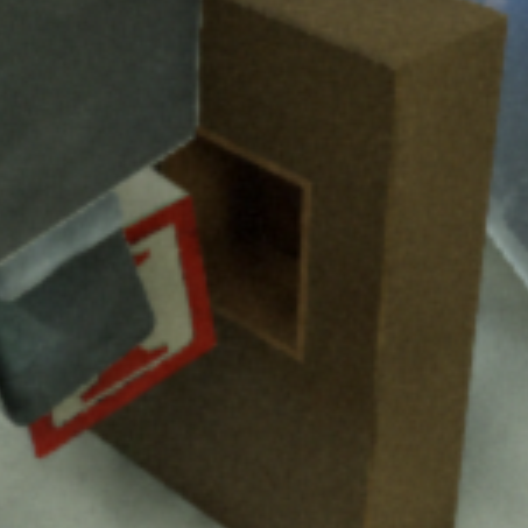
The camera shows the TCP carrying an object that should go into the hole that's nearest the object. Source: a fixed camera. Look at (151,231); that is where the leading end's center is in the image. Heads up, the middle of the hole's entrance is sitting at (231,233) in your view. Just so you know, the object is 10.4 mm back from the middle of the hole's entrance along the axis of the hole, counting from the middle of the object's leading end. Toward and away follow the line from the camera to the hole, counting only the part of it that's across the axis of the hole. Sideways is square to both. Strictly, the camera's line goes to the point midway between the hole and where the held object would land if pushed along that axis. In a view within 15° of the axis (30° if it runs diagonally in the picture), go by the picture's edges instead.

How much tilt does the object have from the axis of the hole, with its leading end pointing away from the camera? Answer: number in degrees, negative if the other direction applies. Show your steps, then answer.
If it were straight, the object would be seen about 59° from end-on
It's seen about 70° from end-on
Its tail end leans 70 - 59 = 11° away from the camera, so its leading end points toward the camera
Final answer: -11

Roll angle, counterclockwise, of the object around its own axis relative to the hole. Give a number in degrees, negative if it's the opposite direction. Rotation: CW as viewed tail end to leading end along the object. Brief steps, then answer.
Across its leading end, its midline runs from (137,155) to (165,302)
Matched to the hole, that would run from (139,157) to (163,301)
So it's rolled about 2° counterclockwise
Final answer: 2

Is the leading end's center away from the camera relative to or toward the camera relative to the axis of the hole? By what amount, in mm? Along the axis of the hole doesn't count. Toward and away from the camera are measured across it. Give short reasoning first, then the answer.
Leading end at (151,231), hole at (231,233)
Gap along the axis ≈ 10.4 mm
Pushed straight in, it lands at (203,205)
Its miss has a component of 12.1 px away from the camera
Scale that way ≈ 3.59 px/mm
Offset = 12.1 / 3.59 = 3.4 mm
Final answer: 3.4 mm away

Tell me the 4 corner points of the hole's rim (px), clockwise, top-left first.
(167,118), (303,187), (296,351), (167,274)

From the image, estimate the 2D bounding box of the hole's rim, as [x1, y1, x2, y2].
[167, 118, 303, 351]

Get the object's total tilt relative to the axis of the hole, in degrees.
11
